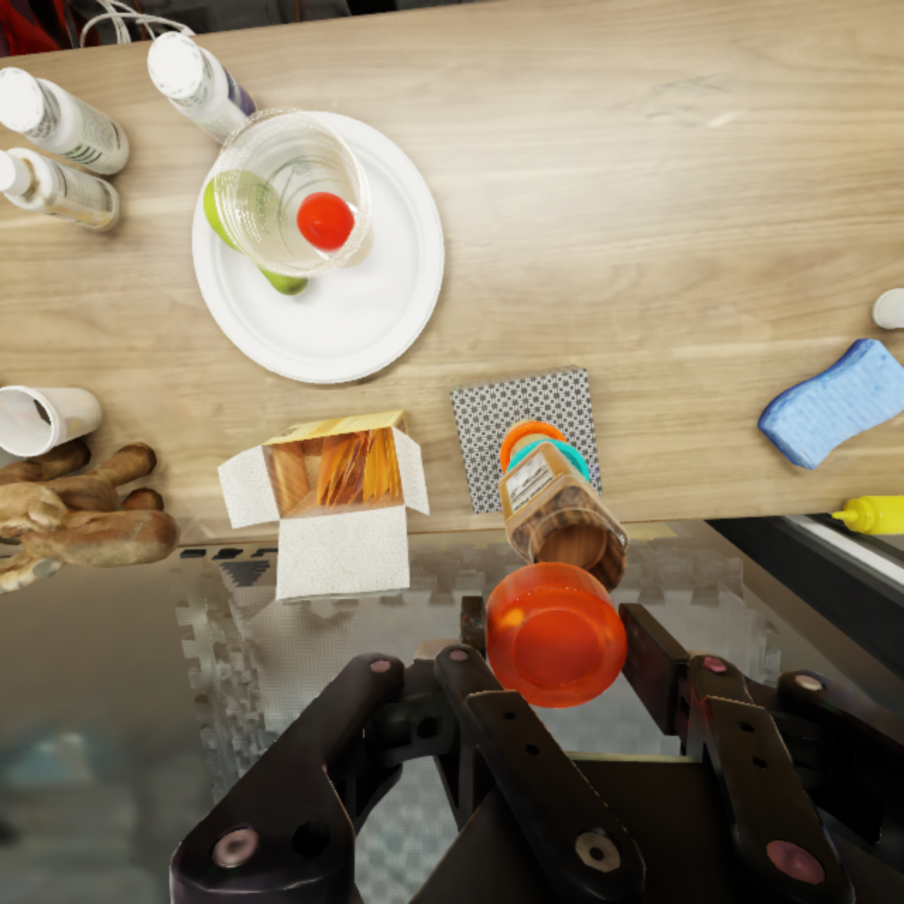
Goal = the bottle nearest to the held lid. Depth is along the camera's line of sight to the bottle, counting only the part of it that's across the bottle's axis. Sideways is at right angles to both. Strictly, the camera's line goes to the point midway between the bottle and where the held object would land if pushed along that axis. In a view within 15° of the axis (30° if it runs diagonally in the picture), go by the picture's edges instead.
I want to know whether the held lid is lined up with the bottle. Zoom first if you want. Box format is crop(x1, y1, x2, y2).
crop(410, 450, 670, 710)
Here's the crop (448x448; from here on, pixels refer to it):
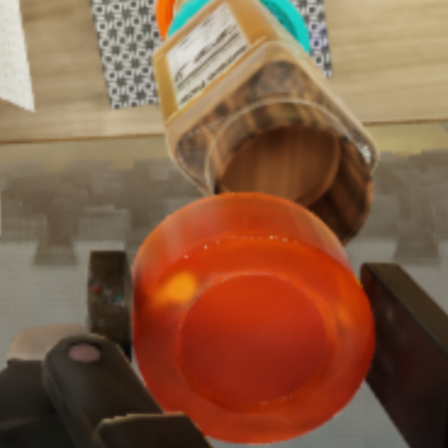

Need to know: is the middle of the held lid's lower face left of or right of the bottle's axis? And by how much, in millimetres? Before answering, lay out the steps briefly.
Leading end at (239,294), bottle at (292,193)
Gap along the axis ≈ 34.1 mm
Pushed straight on, it lands at (217,211)
Its miss has a component of 76.4 px left
Scale that way ≈ 4.27 px/mm
Offset = 76.4 / 4.27 = 17.9 mm
Final answer: Left, 17.9 mm

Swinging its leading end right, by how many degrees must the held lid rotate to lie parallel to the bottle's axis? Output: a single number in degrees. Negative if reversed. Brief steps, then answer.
Leading end at (239,294)
10 mm back along its center line: (249,326)
If it were straight, that would be at (248,326)
The difference has a component of 0.9 px right
At about 5.41 px/mm, that's 0.9 / 5.41 = 0.2 mm
Its rear end leans asin(0.2 / 10) = 1° that way, so its leading end points left
Final answer: 1
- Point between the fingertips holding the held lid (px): (237,298)
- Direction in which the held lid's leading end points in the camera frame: [0.02, -0.23, 0.97]
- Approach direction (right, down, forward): [0.04, -0.24, 0.97]
